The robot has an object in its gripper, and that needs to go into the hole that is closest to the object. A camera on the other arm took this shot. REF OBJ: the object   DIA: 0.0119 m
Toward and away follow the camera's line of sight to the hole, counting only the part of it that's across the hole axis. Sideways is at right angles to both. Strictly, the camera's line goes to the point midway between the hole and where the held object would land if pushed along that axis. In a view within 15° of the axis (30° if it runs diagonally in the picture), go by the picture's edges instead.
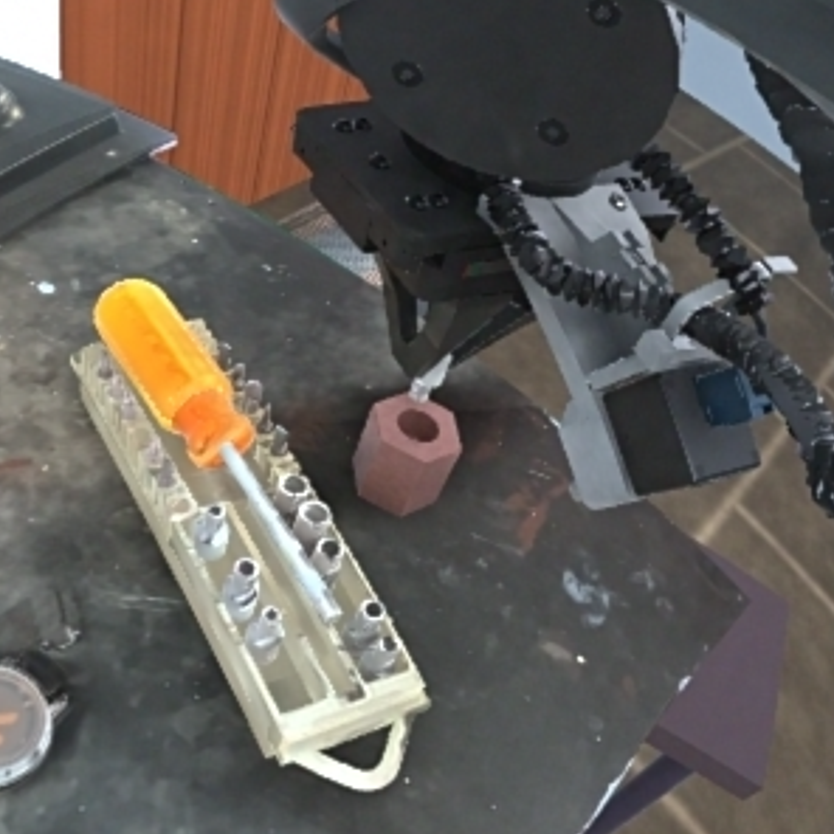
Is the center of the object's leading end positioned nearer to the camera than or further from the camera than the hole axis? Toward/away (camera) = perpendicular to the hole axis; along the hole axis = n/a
further
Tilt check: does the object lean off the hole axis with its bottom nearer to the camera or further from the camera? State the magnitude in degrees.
Hard to tell from this view: somewhere between 20° nearer and 11° further. I'd look again from closer, or from another side.
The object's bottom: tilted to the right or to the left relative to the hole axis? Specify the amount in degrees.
0°
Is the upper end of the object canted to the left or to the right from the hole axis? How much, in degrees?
0°
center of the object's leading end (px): (418, 395)
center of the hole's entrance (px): (418, 425)
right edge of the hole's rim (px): (438, 435)
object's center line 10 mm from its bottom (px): (425, 378)
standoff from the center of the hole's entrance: 0.012 m
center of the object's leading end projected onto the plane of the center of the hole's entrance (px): (409, 414)
